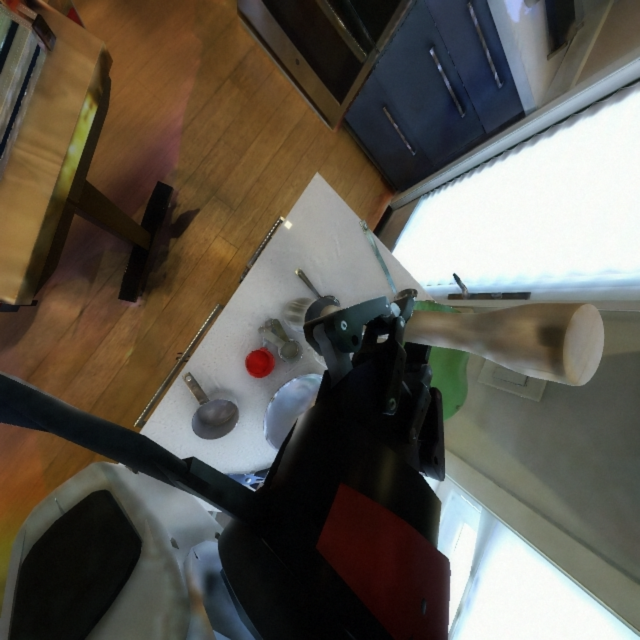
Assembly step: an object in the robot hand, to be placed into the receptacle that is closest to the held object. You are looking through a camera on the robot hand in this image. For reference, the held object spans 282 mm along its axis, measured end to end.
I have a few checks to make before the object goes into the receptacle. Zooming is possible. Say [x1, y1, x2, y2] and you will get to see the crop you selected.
[280, 260, 380, 360]
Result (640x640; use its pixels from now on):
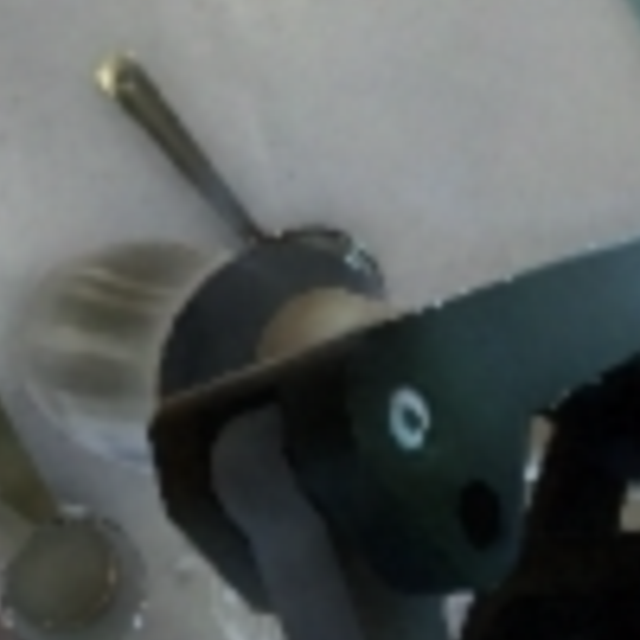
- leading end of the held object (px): (324, 363)
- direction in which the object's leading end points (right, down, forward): [-0.34, -0.06, 0.94]
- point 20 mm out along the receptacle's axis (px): (322, 391)
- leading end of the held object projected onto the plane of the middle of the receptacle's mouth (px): (317, 362)
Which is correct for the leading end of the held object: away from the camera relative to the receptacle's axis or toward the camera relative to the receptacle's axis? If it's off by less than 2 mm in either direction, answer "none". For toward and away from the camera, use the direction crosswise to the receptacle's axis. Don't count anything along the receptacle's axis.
away
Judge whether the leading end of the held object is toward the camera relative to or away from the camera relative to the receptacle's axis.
away
